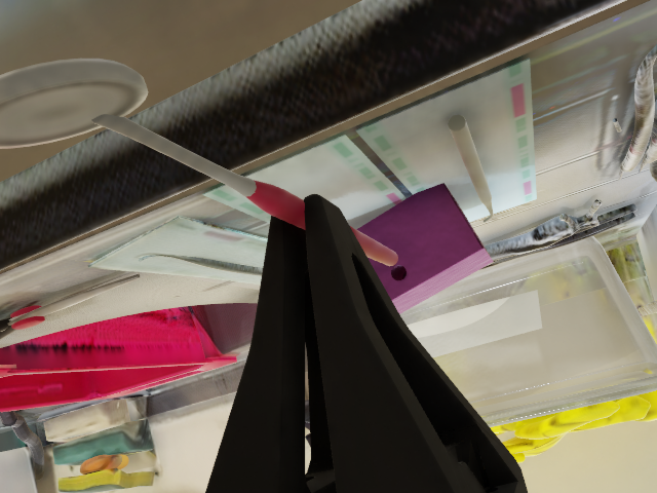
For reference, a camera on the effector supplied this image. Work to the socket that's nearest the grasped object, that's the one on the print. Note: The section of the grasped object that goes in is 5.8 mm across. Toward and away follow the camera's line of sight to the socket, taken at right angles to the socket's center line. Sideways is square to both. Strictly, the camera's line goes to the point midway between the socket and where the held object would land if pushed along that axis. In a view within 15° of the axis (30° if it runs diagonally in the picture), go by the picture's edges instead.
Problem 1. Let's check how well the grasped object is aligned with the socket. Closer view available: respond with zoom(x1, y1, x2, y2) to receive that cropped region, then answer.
zoom(340, 210, 450, 320)
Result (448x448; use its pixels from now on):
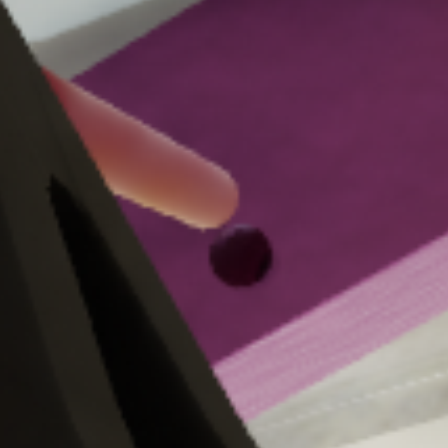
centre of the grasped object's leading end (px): (210, 198)
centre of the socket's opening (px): (240, 255)
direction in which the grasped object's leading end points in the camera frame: [0.38, 0.15, 0.91]
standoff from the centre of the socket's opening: 31.8 mm
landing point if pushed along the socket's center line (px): (294, 241)

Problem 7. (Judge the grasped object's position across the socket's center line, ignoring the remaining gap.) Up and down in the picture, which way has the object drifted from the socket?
Up

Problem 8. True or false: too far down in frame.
False

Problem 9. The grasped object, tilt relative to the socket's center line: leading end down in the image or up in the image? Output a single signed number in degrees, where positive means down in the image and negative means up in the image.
0

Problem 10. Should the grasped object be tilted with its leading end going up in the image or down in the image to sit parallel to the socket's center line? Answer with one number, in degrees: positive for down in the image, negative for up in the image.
0

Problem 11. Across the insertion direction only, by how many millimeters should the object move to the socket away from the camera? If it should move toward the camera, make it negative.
+4.3 mm

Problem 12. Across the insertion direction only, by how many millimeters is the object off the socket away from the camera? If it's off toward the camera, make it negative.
-4.3 mm
